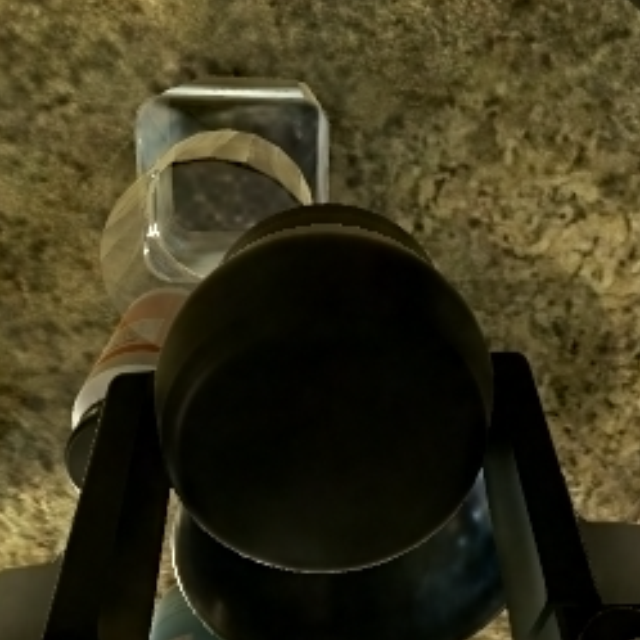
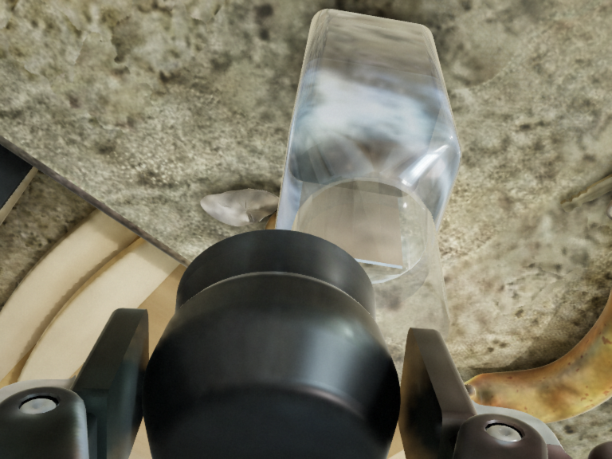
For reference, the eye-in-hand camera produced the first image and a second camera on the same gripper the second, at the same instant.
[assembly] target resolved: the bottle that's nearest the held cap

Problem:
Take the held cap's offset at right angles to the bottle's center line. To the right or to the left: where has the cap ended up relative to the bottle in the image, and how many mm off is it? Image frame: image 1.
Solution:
To the right, 23.2 mm
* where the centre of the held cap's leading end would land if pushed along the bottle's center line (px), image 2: [278, 292]
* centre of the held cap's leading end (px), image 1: [327, 317]
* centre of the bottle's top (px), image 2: [362, 331]
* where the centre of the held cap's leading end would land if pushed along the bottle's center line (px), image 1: [325, 305]
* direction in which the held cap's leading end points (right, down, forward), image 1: [-0.05, -0.32, 0.95]
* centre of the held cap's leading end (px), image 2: [276, 308]
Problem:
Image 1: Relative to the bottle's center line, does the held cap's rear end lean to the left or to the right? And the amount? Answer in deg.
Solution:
4 degrees left
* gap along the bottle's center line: 5.7 mm
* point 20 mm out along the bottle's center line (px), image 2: [362, 393]
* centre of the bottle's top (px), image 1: [213, 266]
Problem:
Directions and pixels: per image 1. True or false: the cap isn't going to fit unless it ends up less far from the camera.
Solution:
True
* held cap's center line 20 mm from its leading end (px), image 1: [326, 368]
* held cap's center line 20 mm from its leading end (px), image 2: [273, 372]
